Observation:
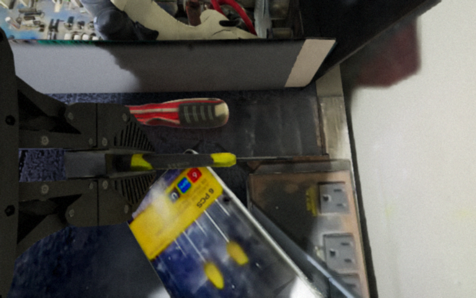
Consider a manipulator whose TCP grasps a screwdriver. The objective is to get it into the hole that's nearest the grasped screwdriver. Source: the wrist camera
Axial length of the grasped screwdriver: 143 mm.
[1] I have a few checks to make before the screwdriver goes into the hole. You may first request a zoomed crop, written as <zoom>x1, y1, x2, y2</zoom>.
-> <zoom>80, 120, 180, 220</zoom>
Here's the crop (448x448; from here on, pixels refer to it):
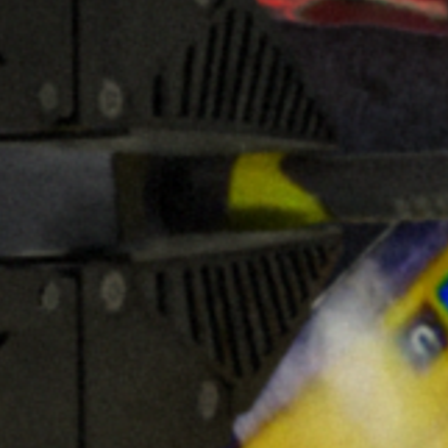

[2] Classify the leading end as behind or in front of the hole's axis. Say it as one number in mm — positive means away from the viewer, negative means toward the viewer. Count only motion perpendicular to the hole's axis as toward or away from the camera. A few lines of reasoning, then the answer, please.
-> Leading end at [174, 194], hole at [164, 193]
Gap along the axis ≈ 0.6 mm
Pushed straight in, it lands at [171, 194]
Its miss has a component of 6.6 px away from the viewer
Scale that way ≈ 2.46 px/mm
Offset = 6.6 / 2.46 = 2.7 mm
So: 2.7
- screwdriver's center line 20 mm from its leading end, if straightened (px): [287, 190]
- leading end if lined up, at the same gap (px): [168, 193]
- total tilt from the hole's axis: 1°
